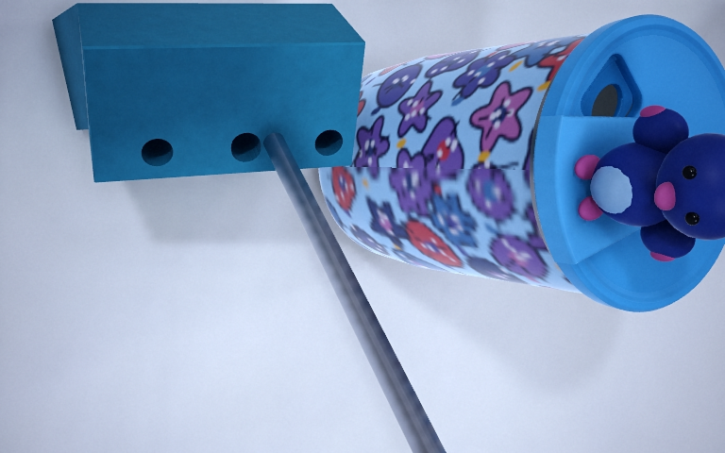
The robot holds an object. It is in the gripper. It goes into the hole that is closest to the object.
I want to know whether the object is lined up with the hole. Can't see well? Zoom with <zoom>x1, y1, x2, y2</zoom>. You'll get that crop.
<zoom>200, 70, 330, 200</zoom>
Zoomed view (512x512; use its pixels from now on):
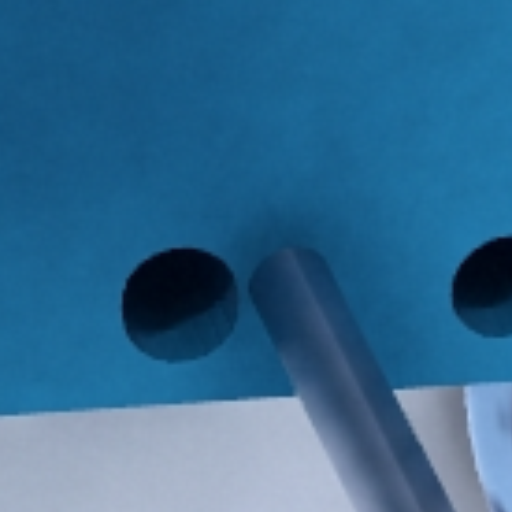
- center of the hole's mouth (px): [180, 305]
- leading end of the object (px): [288, 279]
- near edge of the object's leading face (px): [274, 248]
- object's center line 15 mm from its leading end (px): [354, 405]
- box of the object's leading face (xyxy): [247, 244, 328, 313]
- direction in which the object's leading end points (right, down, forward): [-0.38, -0.64, 0.67]
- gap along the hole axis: 3 mm
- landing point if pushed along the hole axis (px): [278, 259]
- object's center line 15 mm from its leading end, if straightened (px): [339, 382]
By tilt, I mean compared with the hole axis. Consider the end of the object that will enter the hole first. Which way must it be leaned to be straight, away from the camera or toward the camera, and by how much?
Away from the camera, 9°
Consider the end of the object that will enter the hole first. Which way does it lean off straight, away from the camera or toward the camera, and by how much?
Toward the camera, 9°
